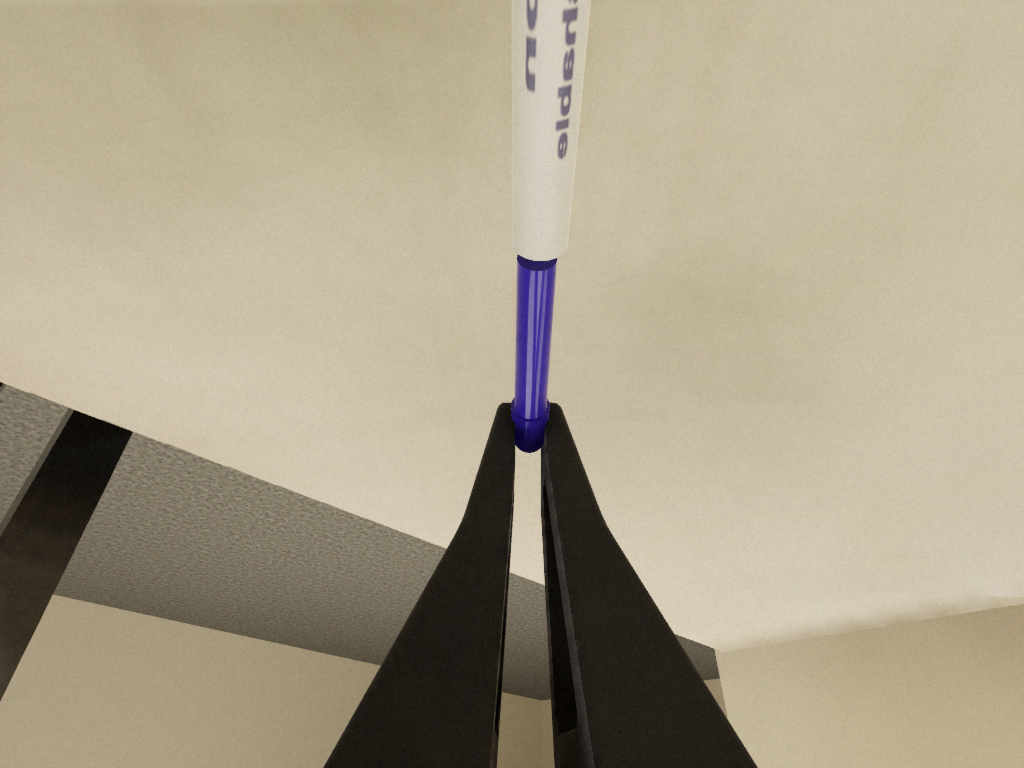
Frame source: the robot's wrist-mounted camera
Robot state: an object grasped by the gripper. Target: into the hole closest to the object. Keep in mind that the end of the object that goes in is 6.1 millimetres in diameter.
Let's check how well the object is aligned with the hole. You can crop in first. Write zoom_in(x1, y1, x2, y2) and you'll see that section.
zoom_in(410, 210, 600, 400)
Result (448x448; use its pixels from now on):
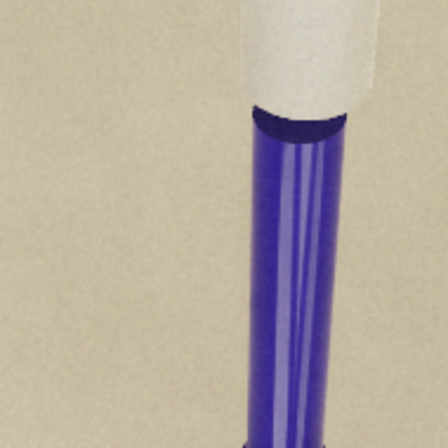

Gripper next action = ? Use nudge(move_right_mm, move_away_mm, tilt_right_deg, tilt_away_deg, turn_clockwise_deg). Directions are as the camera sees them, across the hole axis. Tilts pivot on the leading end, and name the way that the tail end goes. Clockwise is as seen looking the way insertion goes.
nudge(0.3, 0.7, 0, 1, 0)
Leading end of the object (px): [299, 113]
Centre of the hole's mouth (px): [306, 77]
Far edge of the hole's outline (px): [307, 42]
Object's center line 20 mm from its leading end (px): [290, 329]
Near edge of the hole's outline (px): [304, 113]
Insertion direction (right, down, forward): [0.00, -0.61, -0.79]
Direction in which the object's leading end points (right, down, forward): [0.00, -0.63, -0.77]
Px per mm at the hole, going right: 16.1
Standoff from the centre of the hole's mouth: 2.3 mm
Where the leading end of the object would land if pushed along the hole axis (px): [300, 83]
